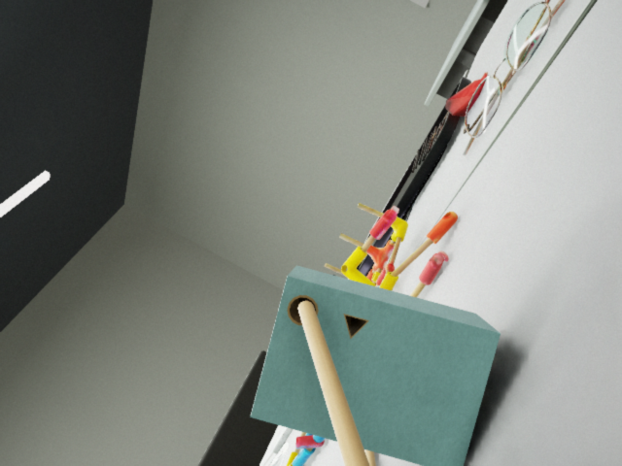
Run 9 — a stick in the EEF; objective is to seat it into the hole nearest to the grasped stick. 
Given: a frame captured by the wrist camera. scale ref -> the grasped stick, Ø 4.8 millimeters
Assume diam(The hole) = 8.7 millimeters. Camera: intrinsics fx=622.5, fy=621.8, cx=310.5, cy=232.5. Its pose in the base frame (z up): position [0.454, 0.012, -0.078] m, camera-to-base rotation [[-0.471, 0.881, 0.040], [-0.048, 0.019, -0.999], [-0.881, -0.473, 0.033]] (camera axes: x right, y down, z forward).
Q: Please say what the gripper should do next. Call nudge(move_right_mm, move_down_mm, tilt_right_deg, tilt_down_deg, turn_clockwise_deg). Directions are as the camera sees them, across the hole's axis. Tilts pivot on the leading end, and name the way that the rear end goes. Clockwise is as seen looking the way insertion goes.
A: nudge(-2.0, 3.7, -12, -18, 0)
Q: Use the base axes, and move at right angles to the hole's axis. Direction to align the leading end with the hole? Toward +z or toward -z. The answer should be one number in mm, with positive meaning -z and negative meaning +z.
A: 0.0
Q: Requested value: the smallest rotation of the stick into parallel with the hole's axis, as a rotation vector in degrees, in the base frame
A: [20, 0, 11]
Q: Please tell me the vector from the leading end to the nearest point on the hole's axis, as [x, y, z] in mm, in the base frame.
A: [4.2, -0.1, 0.0]
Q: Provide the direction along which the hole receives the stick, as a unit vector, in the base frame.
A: [-0.02, -1.00, 0.00]
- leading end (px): (305, 307)
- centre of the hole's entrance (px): (302, 310)
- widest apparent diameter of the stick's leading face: 16 px
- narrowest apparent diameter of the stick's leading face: 14 px
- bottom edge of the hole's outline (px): (302, 323)
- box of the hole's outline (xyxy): [289, 297, 315, 323]
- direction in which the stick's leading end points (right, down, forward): [-0.16, -0.35, 0.92]
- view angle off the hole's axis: 10.1°
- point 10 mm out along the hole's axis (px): (300, 315)
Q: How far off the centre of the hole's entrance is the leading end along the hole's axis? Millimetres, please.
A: Hard to tell when looking along the axis: roughly 12 to 33 mm. A side view would help.
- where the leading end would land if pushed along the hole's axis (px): (308, 299)
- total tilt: 22.4°
